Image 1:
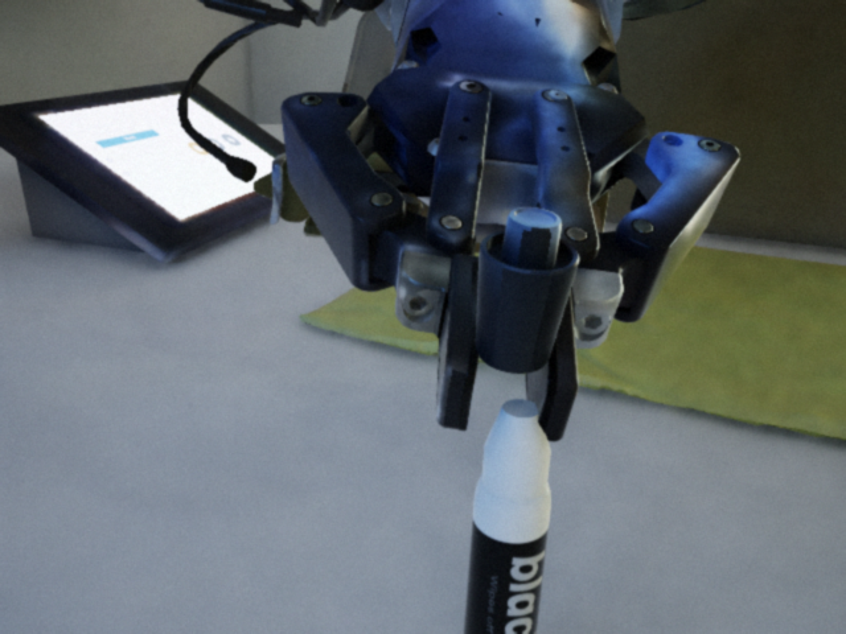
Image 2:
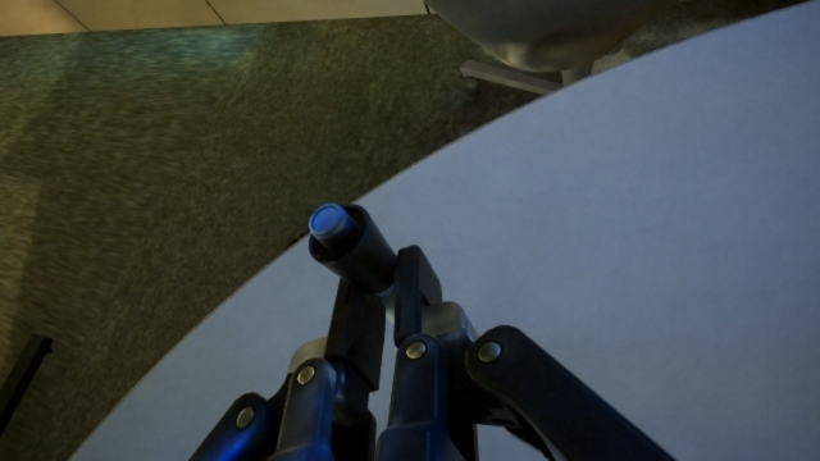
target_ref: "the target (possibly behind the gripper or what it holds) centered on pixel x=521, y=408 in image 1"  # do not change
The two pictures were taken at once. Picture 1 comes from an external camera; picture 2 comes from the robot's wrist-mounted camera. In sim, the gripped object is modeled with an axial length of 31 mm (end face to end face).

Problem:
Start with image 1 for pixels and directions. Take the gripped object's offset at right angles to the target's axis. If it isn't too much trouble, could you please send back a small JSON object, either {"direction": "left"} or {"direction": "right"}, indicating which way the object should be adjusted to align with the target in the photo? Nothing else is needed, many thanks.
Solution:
{"direction": "right"}
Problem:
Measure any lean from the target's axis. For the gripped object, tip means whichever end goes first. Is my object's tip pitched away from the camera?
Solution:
Yes.
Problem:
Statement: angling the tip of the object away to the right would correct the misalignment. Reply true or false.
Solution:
true
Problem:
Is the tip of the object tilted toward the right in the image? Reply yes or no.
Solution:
no
